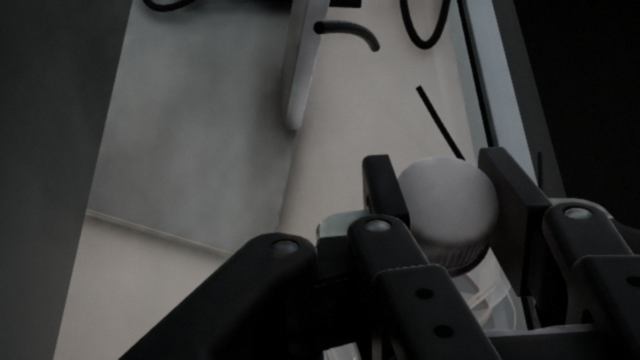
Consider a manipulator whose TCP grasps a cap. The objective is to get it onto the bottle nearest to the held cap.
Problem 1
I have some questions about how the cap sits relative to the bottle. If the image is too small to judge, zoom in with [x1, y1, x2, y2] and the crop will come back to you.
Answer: [240, 100, 500, 360]
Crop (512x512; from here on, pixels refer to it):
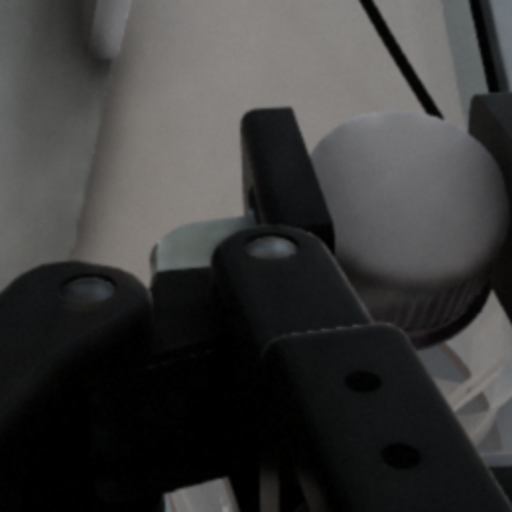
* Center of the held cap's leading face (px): (387, 257)
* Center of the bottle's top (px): (438, 318)
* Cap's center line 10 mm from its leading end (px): (398, 219)
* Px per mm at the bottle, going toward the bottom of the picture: 7.0
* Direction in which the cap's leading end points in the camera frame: [0.01, 0.54, 0.84]

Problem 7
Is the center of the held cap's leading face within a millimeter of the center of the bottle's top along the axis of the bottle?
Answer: No
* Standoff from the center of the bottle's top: 7 mm
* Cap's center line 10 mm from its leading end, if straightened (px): (408, 223)
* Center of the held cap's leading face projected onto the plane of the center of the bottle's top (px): (374, 277)
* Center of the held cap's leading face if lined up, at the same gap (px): (453, 299)

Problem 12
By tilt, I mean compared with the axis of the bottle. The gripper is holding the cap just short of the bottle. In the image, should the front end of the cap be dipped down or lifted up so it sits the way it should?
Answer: up

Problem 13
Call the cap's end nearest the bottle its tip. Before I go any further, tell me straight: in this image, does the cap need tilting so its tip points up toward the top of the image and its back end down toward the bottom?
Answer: Yes

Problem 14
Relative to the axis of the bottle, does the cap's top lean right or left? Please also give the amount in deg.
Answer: 7 degrees left

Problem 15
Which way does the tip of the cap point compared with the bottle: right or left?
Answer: Right

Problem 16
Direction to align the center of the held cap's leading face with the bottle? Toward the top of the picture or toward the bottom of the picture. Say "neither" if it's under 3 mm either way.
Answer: Down

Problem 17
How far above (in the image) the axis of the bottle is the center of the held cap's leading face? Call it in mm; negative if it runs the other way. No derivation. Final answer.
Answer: 6

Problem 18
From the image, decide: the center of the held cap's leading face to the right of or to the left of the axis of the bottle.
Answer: Left

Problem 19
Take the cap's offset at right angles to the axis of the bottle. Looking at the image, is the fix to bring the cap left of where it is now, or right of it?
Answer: The fix is to bring it right.
